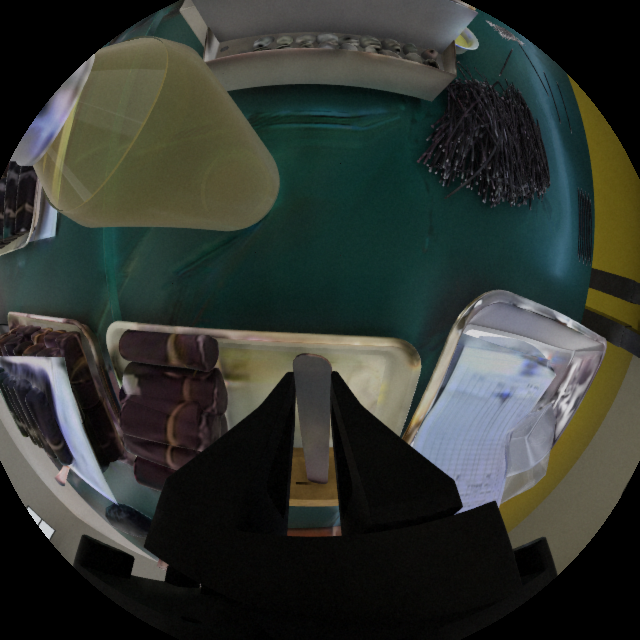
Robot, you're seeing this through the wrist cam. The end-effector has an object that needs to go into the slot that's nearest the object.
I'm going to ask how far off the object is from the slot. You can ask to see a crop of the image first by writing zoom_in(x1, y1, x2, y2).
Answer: zoom_in(250, 430, 350, 530)
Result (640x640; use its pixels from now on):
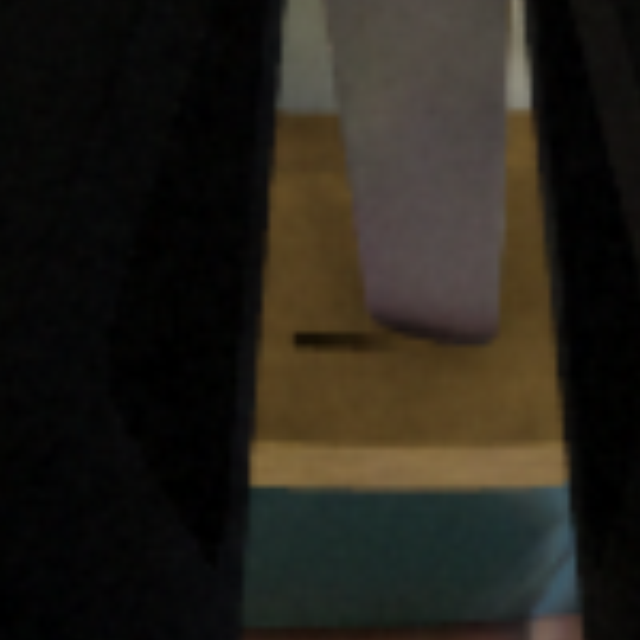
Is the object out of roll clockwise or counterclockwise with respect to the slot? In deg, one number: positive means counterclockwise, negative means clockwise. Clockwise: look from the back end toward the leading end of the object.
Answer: -12
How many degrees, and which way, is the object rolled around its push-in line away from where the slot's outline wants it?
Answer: 12° clockwise.
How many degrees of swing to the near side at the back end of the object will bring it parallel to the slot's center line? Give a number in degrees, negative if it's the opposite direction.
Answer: 4
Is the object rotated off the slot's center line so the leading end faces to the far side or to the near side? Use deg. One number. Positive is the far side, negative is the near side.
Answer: -4
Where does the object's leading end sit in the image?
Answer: (433, 338)
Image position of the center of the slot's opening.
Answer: (361, 341)
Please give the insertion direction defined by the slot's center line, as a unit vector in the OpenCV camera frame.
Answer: [0.00, 0.82, 0.57]
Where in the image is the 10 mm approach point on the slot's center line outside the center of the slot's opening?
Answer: (358, 321)
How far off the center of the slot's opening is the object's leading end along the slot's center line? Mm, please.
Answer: Unclear from this far: probably 0 to 9 mm. A closer look would help.
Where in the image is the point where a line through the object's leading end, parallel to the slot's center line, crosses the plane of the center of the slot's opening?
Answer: (433, 340)
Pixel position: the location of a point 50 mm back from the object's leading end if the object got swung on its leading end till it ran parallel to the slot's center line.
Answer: (429, 215)
